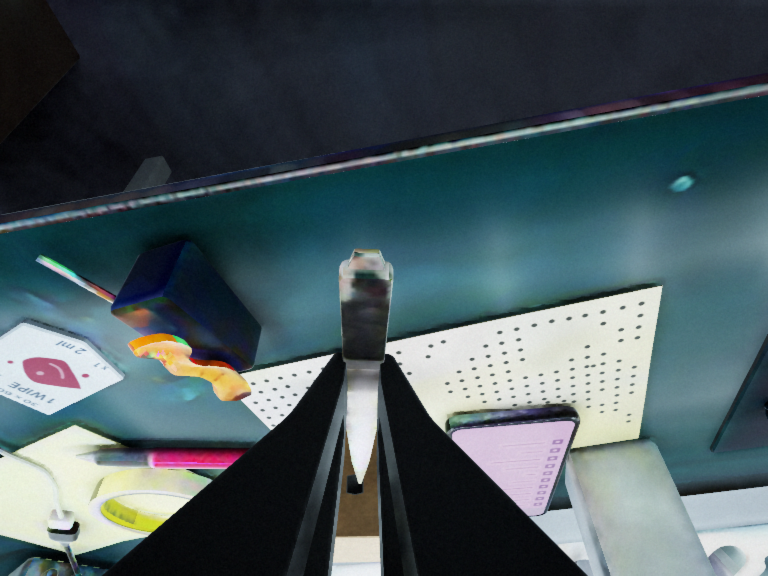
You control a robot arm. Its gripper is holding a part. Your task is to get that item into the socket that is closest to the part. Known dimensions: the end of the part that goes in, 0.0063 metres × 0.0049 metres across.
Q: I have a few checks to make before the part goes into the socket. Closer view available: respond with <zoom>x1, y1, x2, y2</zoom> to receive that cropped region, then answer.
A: <zoom>300, 430, 400, 530</zoom>
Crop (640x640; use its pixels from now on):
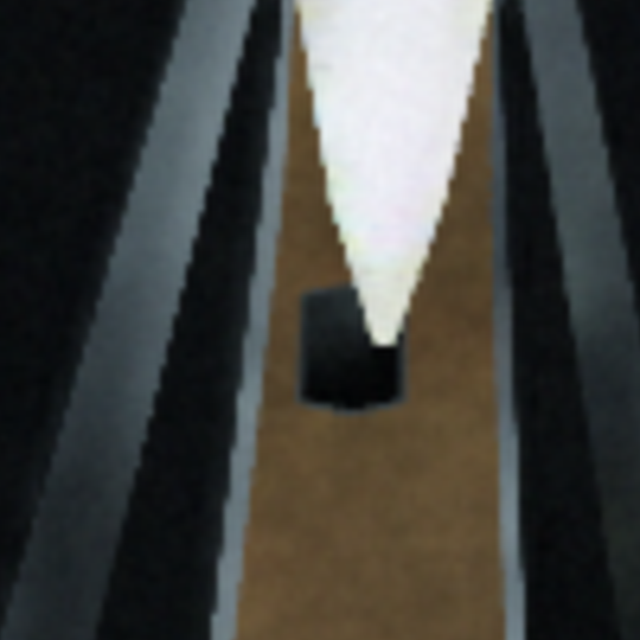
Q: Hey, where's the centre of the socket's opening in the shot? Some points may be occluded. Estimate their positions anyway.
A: (352, 348)
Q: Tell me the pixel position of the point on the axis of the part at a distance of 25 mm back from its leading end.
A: (389, 177)
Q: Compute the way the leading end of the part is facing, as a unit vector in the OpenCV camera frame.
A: [-0.05, 0.59, 0.81]
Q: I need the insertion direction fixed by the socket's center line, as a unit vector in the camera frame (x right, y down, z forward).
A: [-0.06, 0.71, 0.70]
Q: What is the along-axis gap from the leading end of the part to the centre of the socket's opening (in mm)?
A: 12.2
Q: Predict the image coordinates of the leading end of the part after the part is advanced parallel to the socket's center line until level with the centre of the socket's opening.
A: (381, 370)
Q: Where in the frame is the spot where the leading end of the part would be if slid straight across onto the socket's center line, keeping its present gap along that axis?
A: (354, 269)
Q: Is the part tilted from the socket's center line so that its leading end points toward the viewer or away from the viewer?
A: away
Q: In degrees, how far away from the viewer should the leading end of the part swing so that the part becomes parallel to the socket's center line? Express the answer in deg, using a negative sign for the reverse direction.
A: -9
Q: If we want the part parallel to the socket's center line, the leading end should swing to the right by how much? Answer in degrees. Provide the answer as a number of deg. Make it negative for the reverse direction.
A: 0
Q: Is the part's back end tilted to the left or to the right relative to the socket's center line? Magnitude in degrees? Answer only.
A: 0°
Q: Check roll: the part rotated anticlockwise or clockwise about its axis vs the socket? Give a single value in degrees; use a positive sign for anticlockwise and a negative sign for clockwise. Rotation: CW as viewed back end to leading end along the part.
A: -2
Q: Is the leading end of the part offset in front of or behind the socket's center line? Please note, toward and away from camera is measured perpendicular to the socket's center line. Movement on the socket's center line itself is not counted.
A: in front
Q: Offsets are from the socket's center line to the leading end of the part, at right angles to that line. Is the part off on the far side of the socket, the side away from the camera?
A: No
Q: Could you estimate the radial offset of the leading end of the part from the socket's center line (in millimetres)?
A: 2.5
